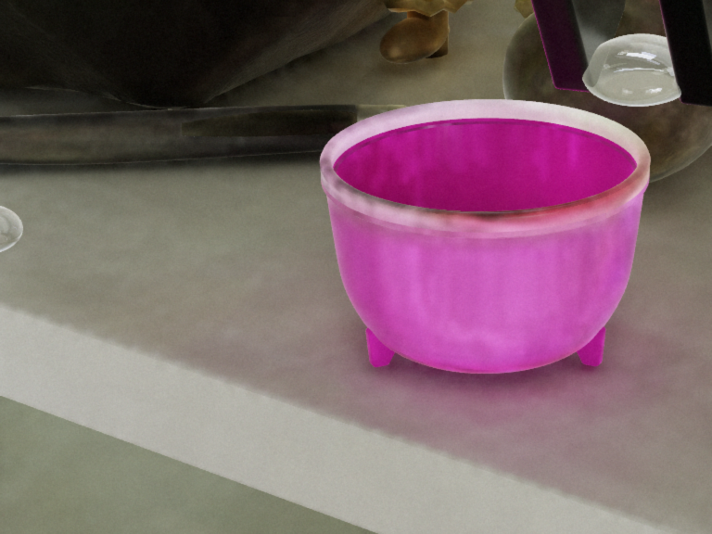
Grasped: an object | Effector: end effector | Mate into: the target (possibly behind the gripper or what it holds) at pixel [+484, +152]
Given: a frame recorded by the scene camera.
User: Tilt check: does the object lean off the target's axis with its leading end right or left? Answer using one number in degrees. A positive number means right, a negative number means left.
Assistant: +2
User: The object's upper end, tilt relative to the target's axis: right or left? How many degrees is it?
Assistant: 2° left
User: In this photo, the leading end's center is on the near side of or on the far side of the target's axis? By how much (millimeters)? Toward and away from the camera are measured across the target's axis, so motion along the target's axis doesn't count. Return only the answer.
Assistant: 7.7 mm to the near side
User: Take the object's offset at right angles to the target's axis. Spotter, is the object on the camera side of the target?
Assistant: Yes
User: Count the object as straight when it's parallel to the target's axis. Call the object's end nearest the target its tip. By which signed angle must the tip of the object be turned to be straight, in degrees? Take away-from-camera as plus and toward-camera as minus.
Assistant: -7°
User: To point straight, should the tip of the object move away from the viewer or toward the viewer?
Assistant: toward
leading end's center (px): [640, 87]
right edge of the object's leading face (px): [695, 85]
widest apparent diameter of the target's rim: 307 px
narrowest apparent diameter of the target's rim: 108 px
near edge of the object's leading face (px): [641, 111]
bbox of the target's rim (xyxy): [331, 101, 638, 209]
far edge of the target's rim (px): [488, 101]
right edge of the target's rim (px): [639, 153]
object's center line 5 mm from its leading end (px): [639, 60]
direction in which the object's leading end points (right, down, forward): [0.07, 0.87, 0.49]
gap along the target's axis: 14.8 mm
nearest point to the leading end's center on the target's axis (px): [484, 72]
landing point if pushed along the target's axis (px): [638, 169]
